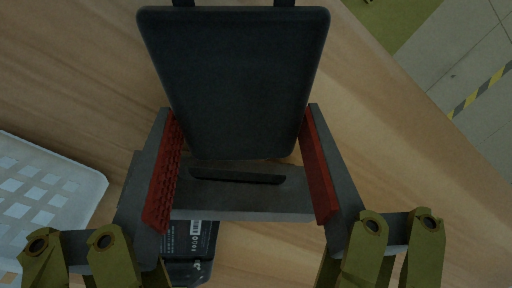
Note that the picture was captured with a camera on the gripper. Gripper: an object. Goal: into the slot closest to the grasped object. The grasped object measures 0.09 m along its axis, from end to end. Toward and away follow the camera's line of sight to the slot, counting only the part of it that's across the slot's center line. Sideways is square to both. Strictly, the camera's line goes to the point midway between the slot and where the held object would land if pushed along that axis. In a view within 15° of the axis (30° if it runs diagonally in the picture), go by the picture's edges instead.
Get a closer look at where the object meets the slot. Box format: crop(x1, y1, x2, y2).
crop(150, 0, 400, 250)
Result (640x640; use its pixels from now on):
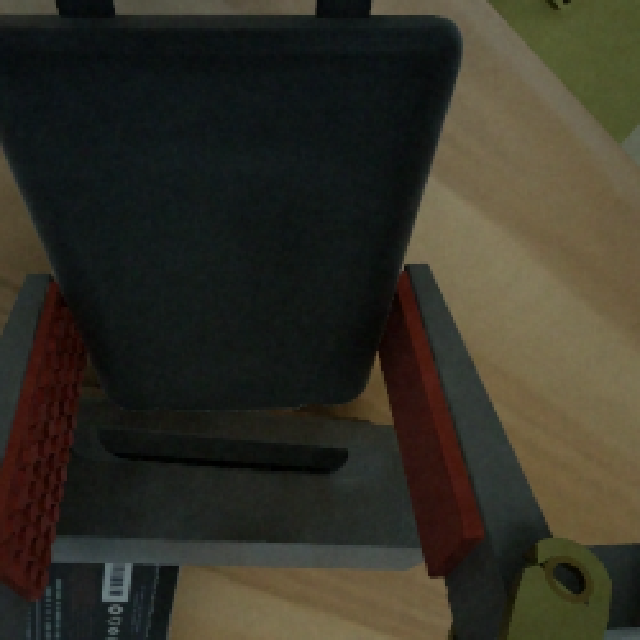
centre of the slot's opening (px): (230,453)
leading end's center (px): (237,403)
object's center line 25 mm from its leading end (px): (234,341)
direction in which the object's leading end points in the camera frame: [-0.02, 0.59, 0.81]
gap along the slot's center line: 10 mm
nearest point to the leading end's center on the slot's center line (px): (239,437)
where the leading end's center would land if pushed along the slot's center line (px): (229,420)
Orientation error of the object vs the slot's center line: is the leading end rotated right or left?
right
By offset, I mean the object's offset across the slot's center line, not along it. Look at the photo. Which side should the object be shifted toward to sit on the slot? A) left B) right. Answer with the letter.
B
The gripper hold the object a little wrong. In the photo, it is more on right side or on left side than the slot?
Left side
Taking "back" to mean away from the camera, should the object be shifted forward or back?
forward
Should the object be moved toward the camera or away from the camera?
toward the camera
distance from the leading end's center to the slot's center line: 9 mm
